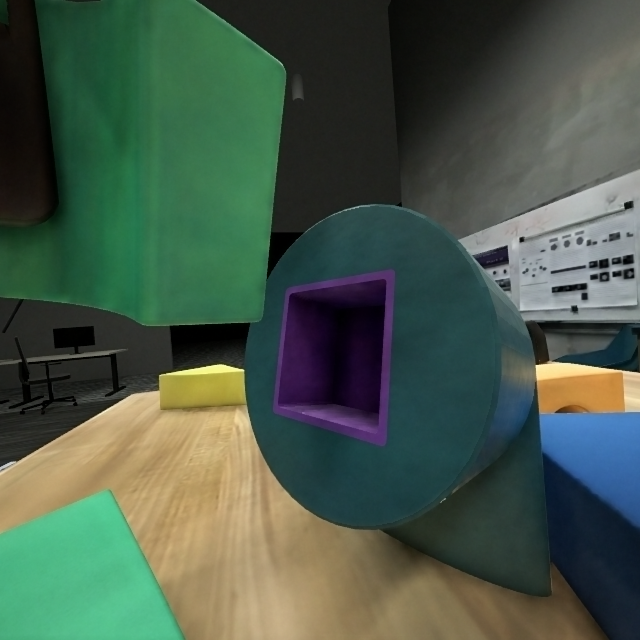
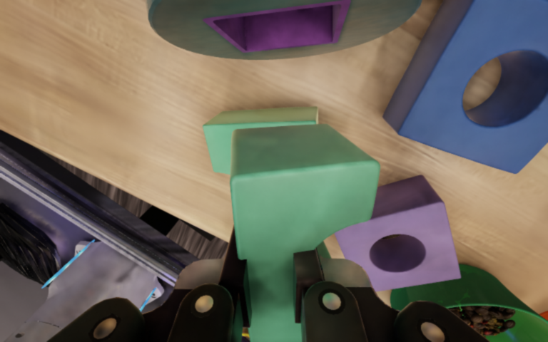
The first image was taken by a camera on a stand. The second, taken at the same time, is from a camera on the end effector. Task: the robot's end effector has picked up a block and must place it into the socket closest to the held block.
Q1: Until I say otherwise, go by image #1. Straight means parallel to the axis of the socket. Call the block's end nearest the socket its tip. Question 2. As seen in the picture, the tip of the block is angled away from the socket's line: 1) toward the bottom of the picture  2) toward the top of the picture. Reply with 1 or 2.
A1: 2

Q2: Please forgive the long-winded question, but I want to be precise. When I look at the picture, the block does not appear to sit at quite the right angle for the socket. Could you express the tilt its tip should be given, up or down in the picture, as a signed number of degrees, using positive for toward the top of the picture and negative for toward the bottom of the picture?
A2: -12°

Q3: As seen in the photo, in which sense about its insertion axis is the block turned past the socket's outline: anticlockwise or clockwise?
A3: clockwise

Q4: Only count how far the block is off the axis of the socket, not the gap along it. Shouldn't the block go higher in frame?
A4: No

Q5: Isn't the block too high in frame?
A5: Yes

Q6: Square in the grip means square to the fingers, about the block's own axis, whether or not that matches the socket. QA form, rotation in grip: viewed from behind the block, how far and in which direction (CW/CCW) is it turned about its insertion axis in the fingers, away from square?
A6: 9° CW

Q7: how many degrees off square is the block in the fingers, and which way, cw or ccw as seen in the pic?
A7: 9° cw

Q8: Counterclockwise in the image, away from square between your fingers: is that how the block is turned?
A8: No
